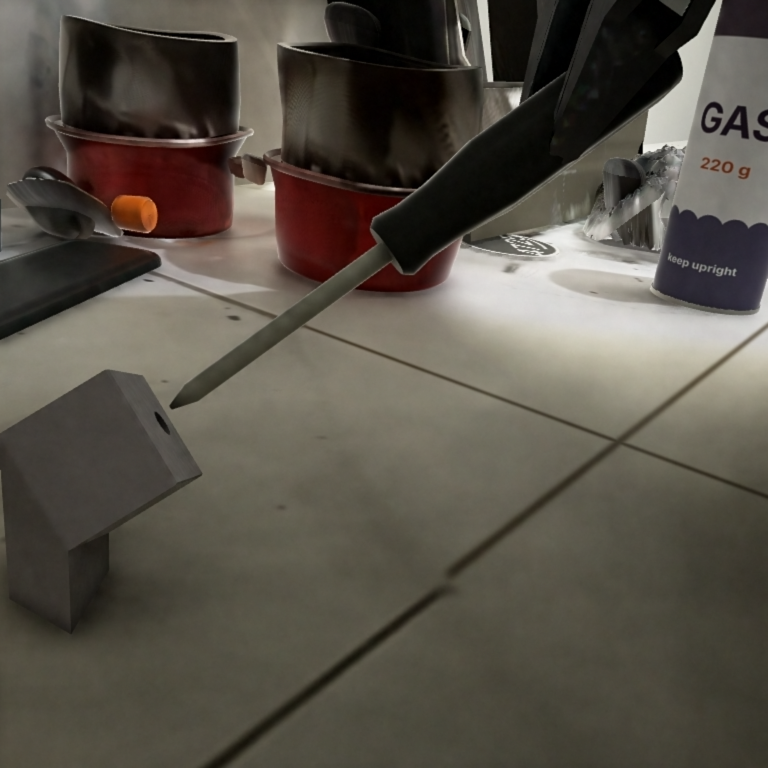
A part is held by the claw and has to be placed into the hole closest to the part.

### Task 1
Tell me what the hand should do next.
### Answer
Tilt the part's tail end 5° toward the bottom of the picture, pivoting on its leading end. Move the part 2.0 mm toward the bottom of the picture and 2.3 mm toward the viewer. Then push it straight in.
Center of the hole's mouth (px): x=162, y=423
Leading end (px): x=170, y=407
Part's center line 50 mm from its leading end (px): x=346, y=280
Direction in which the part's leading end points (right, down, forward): [-0.81, 0.59, -0.01]
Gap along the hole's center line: 3.0 mm
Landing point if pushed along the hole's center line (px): x=159, y=414
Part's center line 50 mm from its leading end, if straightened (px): x=356, y=294
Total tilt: 5°
